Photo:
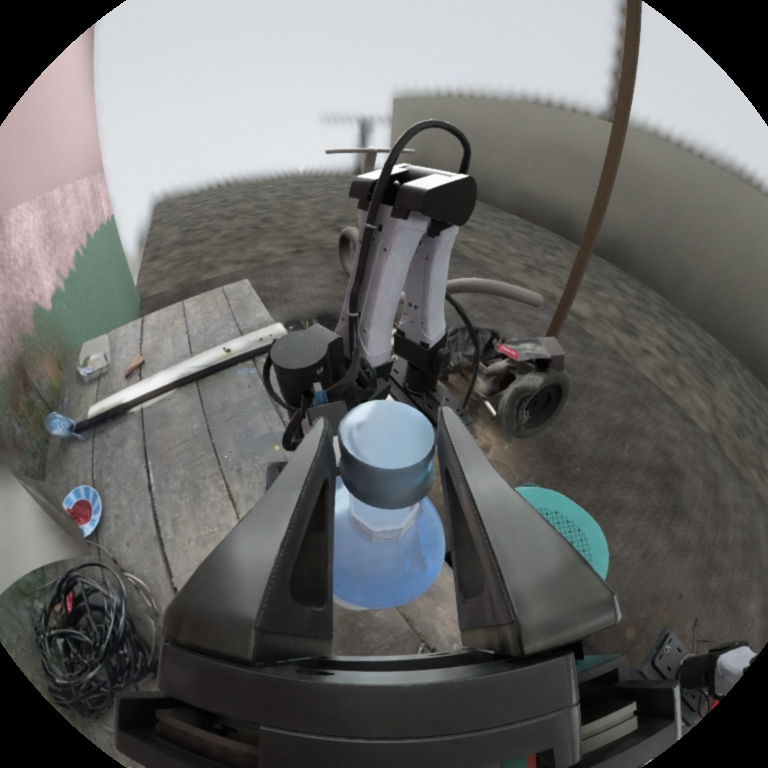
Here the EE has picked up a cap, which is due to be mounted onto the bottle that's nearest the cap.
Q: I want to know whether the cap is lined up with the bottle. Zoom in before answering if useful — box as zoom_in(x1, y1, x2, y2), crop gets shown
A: zoom_in(300, 400, 470, 570)
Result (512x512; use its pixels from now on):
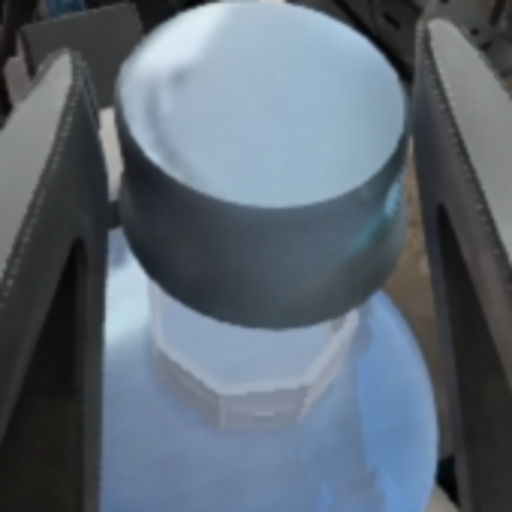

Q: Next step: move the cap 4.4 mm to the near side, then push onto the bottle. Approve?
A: No. Swing the cap's tail end 5 degrees to the near side, pivoting on its bottom. Then make that move, and slide it straight on.

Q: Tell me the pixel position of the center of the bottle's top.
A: x=253, y=295

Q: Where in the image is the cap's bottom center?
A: x=263, y=207

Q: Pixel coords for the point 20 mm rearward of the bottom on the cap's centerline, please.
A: x=275, y=95

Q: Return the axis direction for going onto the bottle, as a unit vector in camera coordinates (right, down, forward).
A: [-0.05, 0.70, 0.71]

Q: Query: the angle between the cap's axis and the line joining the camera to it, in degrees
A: 35 degrees

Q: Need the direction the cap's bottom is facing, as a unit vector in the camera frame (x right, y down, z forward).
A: [-0.05, 0.77, 0.64]

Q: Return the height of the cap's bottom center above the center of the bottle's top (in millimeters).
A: 15.9 mm

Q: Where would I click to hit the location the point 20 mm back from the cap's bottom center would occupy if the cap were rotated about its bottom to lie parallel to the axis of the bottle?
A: x=275, y=110

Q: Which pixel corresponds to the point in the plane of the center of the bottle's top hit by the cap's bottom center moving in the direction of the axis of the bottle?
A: x=255, y=265

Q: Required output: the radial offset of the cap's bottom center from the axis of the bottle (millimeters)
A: 4.4 mm
